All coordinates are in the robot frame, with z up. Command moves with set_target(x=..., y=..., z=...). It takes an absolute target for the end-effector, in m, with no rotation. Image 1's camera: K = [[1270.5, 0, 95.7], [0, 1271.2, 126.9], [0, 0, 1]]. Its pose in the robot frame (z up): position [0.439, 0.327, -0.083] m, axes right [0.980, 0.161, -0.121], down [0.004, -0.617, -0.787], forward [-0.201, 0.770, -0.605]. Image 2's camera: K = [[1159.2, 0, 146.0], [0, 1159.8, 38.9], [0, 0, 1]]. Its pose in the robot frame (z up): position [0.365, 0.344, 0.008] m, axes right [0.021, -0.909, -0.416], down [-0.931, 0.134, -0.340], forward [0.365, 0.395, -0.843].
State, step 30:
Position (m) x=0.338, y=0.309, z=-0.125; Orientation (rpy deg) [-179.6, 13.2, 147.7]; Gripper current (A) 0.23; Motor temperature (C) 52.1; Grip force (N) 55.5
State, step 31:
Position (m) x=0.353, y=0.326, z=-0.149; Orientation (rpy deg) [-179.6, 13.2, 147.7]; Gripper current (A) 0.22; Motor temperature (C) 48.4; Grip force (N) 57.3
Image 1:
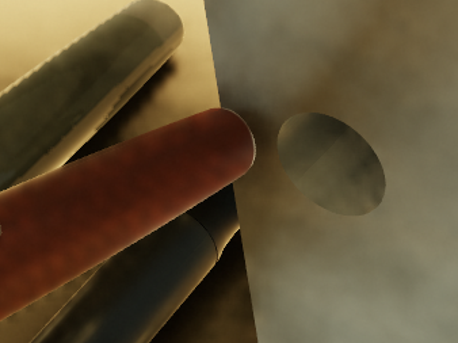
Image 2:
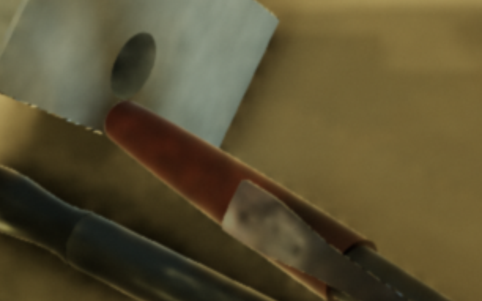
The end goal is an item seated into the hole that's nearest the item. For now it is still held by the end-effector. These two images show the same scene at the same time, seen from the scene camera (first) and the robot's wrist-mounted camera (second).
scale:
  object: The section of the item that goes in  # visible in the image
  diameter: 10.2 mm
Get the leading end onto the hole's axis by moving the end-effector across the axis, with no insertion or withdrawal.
set_target(x=0.362, y=0.321, z=-0.151)

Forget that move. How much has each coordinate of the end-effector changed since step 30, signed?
x=0.015, y=0.017, z=-0.024

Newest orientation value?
[-179.6, 13.2, 147.7]
